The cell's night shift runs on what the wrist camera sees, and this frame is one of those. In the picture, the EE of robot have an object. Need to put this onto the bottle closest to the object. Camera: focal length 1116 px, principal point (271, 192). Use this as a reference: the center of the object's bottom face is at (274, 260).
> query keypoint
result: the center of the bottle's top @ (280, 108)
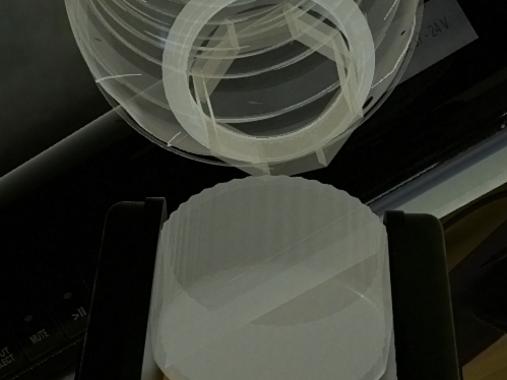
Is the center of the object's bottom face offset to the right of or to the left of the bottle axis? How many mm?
Left, 5.8 mm
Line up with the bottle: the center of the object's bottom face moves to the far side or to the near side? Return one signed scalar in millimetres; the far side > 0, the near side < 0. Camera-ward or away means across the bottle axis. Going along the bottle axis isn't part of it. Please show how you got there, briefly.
Leading end at (274, 260), bottle at (280, 108)
Gap along the axis ≈ 26.9 mm
Pushed straight on, it lands at (249, 151)
Its miss has a component of 33.9 px to the far side
Scale that way ≈ 6.18 px/mm
Offset = 33.9 / 6.18 = 5.5 mm
=> -5.5
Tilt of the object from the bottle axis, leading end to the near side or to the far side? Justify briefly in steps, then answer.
Leading end at (274, 260)
10 mm back along its center line: (273, 324)
If it were straight, that would be at (285, 310)
The difference has a component of 12.5 px to the far side
At about 6.81 px/mm, that's 12.5 / 6.81 = 1.8 mm
Its tail end leans asin(1.8 / 10) = 10° that way, so its leading end points to the near side
=> Near side
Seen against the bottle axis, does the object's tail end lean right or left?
Left
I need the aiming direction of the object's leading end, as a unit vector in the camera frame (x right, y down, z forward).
[0.02, -0.70, 0.71]
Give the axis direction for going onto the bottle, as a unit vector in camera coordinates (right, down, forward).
[-0.13, -0.52, 0.84]
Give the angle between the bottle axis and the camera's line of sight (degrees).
29°
